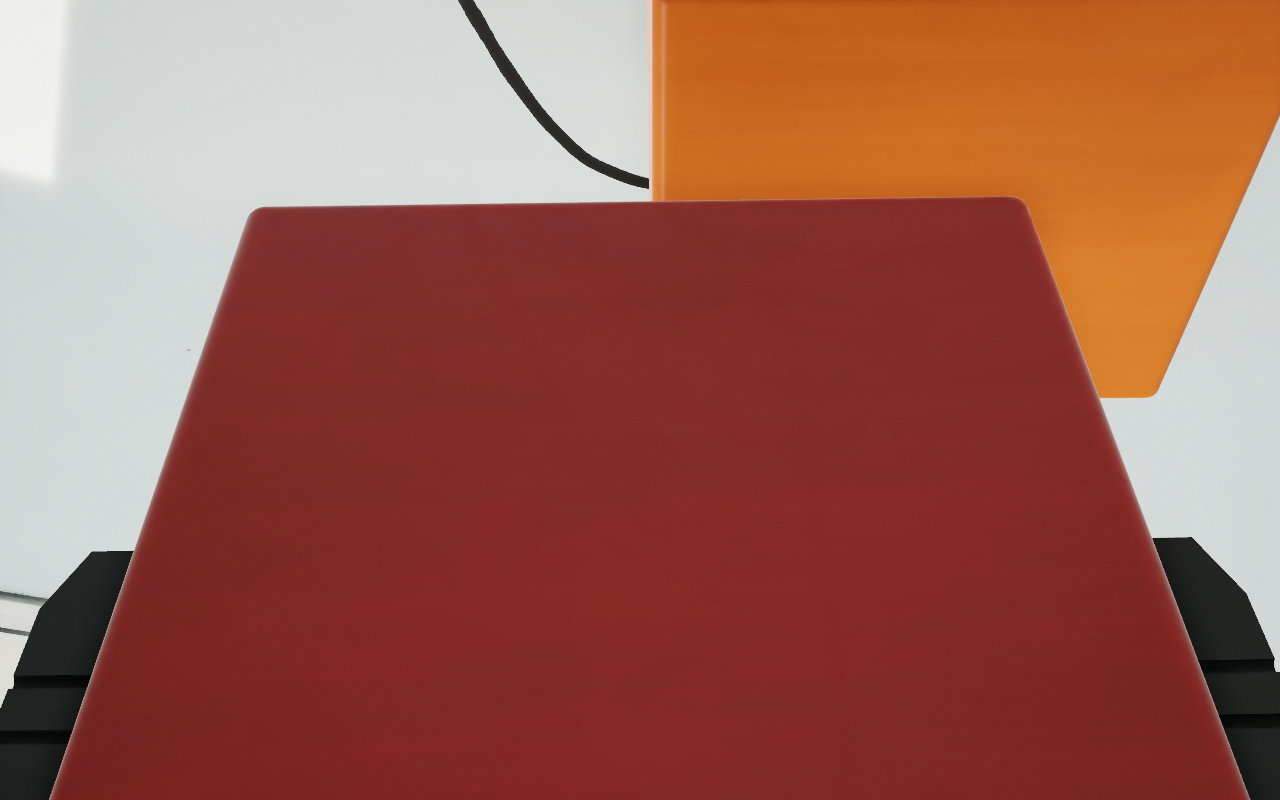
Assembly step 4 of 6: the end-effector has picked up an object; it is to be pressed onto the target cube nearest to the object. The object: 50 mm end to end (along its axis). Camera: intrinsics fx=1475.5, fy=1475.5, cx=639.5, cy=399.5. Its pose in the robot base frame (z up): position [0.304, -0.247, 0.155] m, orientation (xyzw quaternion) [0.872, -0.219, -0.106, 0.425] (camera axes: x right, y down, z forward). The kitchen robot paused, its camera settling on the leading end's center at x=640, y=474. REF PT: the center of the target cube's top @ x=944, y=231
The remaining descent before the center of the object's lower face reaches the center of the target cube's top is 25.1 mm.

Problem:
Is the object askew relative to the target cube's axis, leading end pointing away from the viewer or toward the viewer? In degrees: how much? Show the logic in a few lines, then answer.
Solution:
Leading end at x=640, y=474
20 mm back along its center line: x=644, y=689
If it were straight, that would be at x=641, y=720
The difference has a component of 27.0 px toward the viewer
At about 7.16 px/mm, that's 27.0 / 7.16 = 3.8 mm
Its rear end leans asin(3.8 / 20) = 11° that way, so its leading end points away from the viewer
Final answer: away, 11 deg

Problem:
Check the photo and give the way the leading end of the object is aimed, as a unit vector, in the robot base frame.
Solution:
[-0.10, -0.17, -0.98]

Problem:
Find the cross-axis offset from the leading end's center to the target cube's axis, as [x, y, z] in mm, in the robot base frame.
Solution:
[23.0, -12.0, 0.0]

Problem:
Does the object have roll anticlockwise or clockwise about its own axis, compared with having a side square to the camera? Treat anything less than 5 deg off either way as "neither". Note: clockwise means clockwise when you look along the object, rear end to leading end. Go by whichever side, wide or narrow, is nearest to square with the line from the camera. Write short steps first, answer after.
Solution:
Across its leading end, its midline runs from x=307, y=479 to x=974, y=470
Square to the camera, that would run from x=307, y=479 to x=974, y=469
So it's rolled about 0°
Final answer: neither

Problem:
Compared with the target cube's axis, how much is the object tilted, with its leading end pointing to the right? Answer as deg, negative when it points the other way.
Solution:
-2

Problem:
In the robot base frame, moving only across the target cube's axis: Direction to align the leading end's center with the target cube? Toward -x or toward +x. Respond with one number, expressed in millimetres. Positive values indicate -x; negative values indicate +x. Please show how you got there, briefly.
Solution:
Move to the right ≈ 25.7 mm, along [0.94, -0.34, 0.00]
Move away from the viewer ≈ 3.5 mm, along [-0.34, -0.94, 0.00]
x: 25.7 × 0.94 + 3.5 × -0.34 = 23.0 mm
Final answer: -23.0

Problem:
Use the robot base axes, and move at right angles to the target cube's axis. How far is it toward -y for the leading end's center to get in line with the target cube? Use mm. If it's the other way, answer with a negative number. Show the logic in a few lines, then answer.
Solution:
Move to the right ≈ 25.7 mm, along [0.94, -0.34, 0.00]
Move away from the viewer ≈ 3.5 mm, along [-0.34, -0.94, 0.00]
y: 25.7 × -0.34 + 3.5 × -0.94 = -12.0 mm
Final answer: 12.0
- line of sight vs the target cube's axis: 47 deg
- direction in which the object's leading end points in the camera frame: [-0.01, -0.65, 0.76]
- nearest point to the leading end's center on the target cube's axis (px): x=987, y=472
